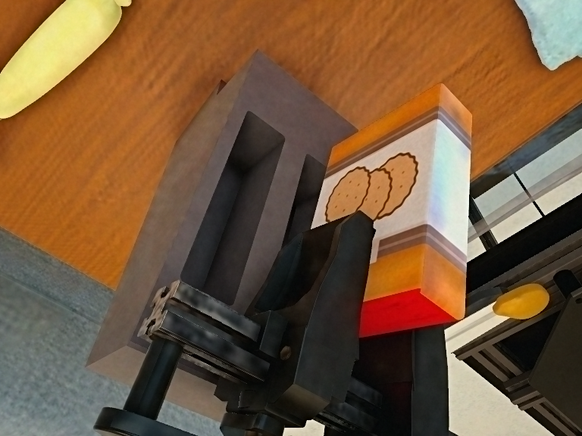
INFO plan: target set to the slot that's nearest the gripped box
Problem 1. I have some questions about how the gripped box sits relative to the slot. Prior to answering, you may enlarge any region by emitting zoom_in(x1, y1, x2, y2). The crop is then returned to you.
zoom_in(210, 76, 570, 436)
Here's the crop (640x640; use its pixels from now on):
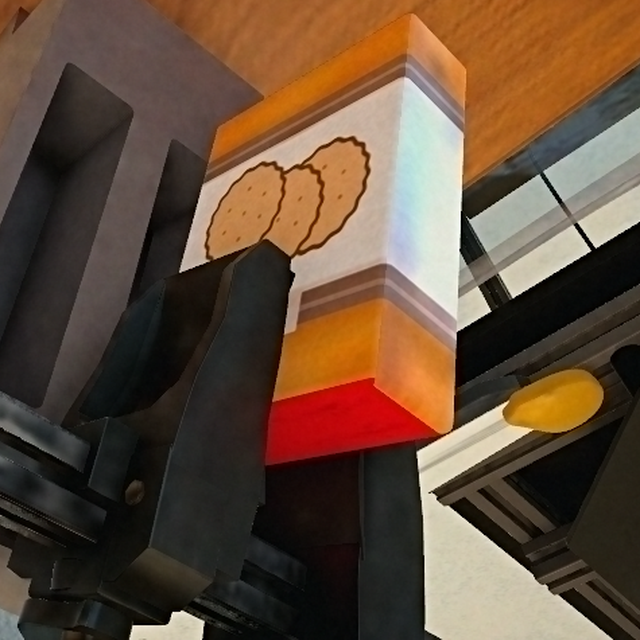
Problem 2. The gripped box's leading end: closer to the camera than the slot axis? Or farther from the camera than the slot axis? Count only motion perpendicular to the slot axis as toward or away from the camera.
Farther
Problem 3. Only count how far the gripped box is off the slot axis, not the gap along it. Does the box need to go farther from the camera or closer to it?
Closer to the camera, by 1.7 mm.
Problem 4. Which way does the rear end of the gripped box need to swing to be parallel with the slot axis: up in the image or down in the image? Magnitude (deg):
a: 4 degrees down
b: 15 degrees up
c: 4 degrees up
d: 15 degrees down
c
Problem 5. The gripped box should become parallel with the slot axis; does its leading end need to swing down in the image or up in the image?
Down
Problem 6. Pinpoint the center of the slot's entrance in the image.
[172, 289]
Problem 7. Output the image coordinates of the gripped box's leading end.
[211, 284]
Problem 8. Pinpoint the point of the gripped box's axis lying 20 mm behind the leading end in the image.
[290, 251]
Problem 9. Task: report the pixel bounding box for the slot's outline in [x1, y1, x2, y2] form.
[90, 136, 231, 481]
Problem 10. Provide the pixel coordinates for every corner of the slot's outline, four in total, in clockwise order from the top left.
[171, 136], [231, 180], [172, 481], [90, 438]
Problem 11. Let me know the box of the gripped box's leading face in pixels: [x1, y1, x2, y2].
[131, 124, 270, 479]
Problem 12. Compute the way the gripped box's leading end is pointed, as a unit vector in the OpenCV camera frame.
[-0.63, 0.31, 0.71]
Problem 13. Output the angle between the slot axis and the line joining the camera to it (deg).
46
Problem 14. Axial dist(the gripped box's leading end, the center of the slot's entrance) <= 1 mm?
No
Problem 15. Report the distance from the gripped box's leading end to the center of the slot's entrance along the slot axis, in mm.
8.1
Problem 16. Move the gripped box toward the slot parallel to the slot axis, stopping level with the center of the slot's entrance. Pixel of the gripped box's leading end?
[184, 298]
